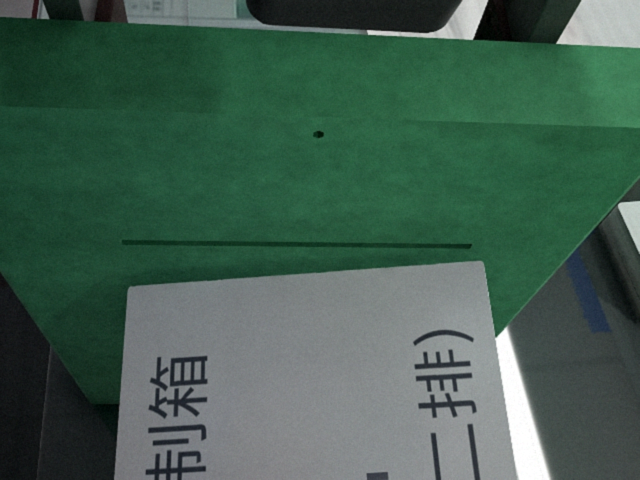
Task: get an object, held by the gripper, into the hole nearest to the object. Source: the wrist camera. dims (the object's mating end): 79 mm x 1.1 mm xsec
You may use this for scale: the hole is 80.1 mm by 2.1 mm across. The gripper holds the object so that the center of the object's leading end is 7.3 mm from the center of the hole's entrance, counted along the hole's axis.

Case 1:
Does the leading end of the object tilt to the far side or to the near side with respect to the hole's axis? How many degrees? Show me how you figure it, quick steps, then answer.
If it were straight, the object would be seen about 63° from end-on
It's seen about 70° from end-on
Its rear end leans 70 - 63 = 7° to the far side, so its leading end points to the near side
=> near side, 7°
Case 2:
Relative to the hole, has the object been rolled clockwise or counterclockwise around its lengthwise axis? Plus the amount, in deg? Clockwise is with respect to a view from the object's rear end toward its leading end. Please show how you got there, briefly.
Across its leading end, its midline runs from (128, 285) to (483, 260)
Matched to the hole, that would run from (120, 274) to (475, 272)
So it's rolled about 11° counterclockwise
=> counterclockwise, 11°
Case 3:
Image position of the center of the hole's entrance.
(301, 244)
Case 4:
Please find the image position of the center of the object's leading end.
(303, 273)
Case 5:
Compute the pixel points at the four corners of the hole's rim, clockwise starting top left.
(119, 239), (472, 244), (470, 248), (120, 244)
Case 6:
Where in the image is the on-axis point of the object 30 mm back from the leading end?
(308, 411)
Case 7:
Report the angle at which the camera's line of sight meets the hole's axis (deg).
60°
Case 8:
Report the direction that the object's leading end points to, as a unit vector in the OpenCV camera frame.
[-0.05, -0.92, 0.39]
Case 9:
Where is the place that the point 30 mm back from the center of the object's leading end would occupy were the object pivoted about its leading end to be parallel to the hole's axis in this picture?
(308, 407)
